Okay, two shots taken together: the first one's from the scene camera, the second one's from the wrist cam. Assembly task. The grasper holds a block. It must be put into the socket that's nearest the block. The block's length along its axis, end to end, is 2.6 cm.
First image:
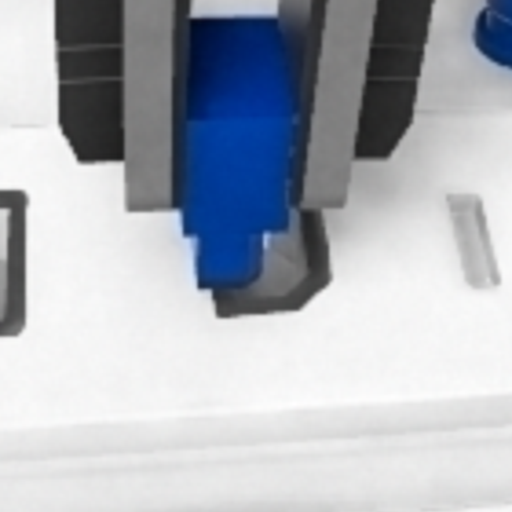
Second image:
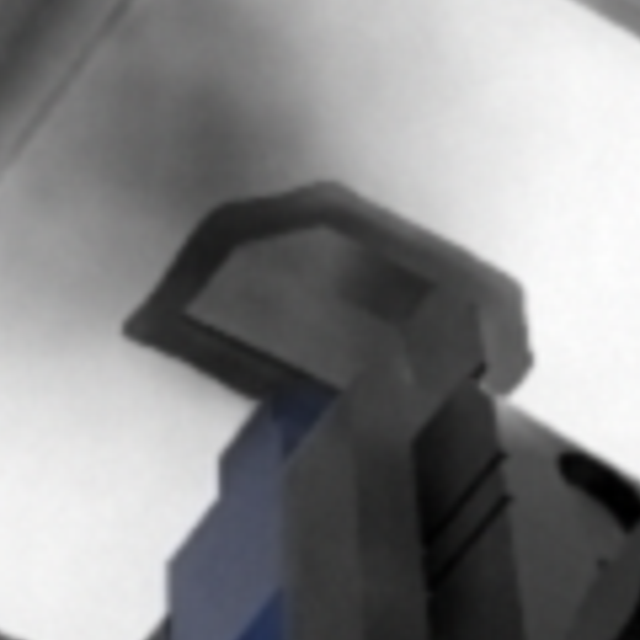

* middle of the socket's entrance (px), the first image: [266, 242]
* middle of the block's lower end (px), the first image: [223, 244]
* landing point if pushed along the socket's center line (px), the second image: [356, 420]
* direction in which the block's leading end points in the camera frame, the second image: [-0.07, -0.54, 0.84]
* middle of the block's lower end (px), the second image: [367, 472]

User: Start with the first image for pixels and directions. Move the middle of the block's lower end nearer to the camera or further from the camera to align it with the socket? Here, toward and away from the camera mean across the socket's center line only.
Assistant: further

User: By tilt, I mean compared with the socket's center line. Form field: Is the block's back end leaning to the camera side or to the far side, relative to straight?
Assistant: The back end leans 8° to the far side.

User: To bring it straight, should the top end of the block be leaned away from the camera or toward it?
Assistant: Lean it 8 degrees toward the camera.
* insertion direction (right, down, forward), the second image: [-0.16, -0.62, 0.77]
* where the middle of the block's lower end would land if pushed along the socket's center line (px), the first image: [223, 271]
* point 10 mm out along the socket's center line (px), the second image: [376, 428]
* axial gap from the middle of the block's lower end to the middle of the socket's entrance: 0.51 cm
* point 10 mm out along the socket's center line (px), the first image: [269, 188]
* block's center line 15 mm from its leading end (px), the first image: [228, 145]

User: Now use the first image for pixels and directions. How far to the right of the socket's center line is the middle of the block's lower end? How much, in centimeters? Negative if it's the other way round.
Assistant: -0.54
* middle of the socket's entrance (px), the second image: [354, 325]
